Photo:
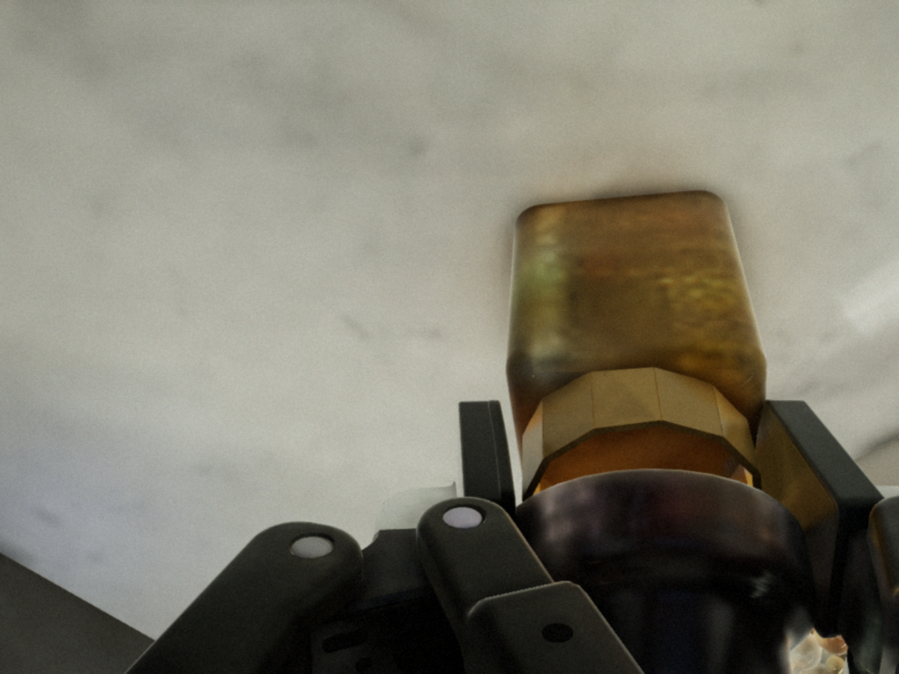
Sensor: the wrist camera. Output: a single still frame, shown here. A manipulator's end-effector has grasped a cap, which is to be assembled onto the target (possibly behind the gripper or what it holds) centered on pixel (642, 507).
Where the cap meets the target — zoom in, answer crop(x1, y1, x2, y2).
crop(360, 244, 790, 674)
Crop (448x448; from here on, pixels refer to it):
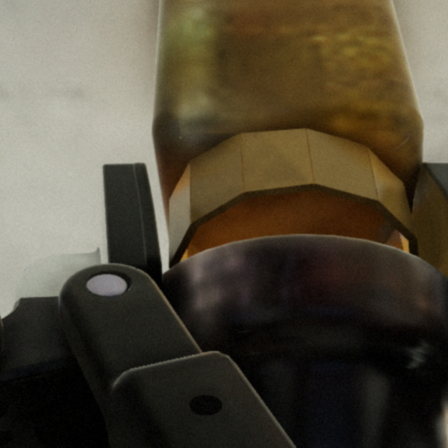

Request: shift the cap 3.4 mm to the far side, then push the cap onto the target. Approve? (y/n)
No. Swing the cap's tail end 10° to the near side, pivoting on its leading end. Then make that move, and push it straight on.

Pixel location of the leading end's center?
(296, 306)

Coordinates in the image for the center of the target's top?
(294, 274)

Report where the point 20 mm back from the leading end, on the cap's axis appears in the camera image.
(306, 438)

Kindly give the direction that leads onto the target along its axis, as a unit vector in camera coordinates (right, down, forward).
[0.06, -0.62, 0.78]

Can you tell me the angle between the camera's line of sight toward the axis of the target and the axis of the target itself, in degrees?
48°

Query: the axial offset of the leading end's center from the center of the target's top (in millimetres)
9.3 mm

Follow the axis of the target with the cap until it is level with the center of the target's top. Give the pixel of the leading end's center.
(290, 259)
